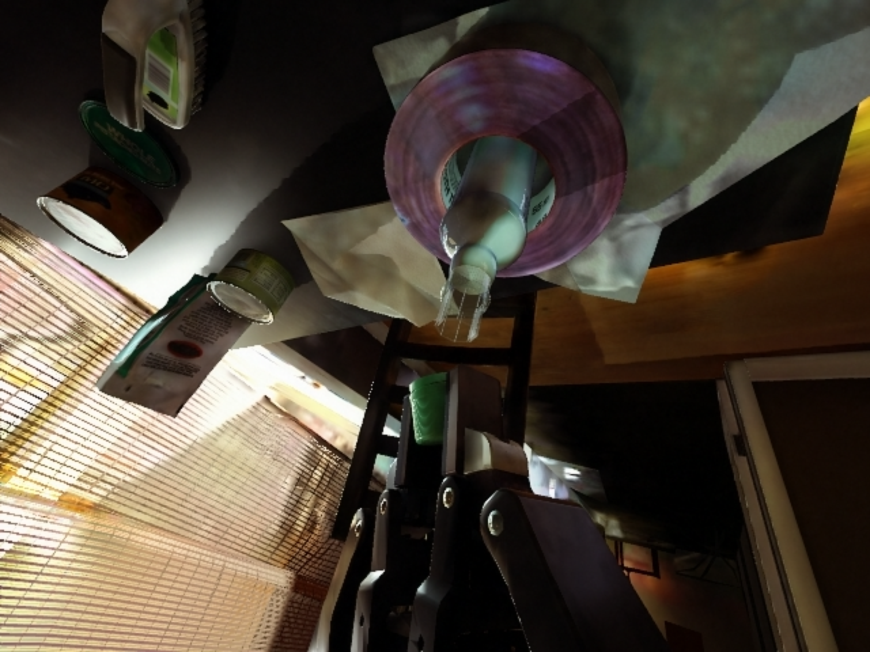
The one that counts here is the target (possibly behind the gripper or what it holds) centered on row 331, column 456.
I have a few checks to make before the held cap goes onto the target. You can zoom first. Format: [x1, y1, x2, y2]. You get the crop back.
[360, 270, 520, 430]
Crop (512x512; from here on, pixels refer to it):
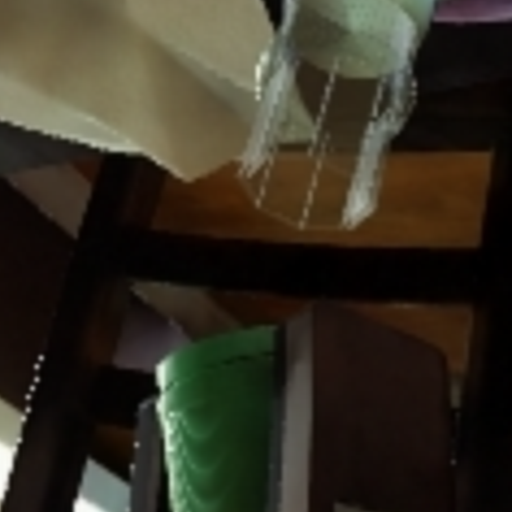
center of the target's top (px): [305, 194]
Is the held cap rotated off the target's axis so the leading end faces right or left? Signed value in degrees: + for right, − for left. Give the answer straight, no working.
-24
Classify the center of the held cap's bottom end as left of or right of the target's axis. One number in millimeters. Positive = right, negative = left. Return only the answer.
-0.7
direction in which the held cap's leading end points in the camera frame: [-0.14, -0.88, 0.45]
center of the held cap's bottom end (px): [254, 357]
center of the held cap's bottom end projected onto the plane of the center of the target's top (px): [304, 178]
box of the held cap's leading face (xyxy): [158, 323, 349, 386]
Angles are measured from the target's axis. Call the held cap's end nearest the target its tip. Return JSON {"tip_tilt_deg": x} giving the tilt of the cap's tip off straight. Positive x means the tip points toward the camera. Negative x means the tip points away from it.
{"tip_tilt_deg": 6}
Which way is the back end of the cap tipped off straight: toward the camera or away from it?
The back end is tipped away from the camera.
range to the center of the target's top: 15.1 cm
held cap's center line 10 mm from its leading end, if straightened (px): [233, 430]
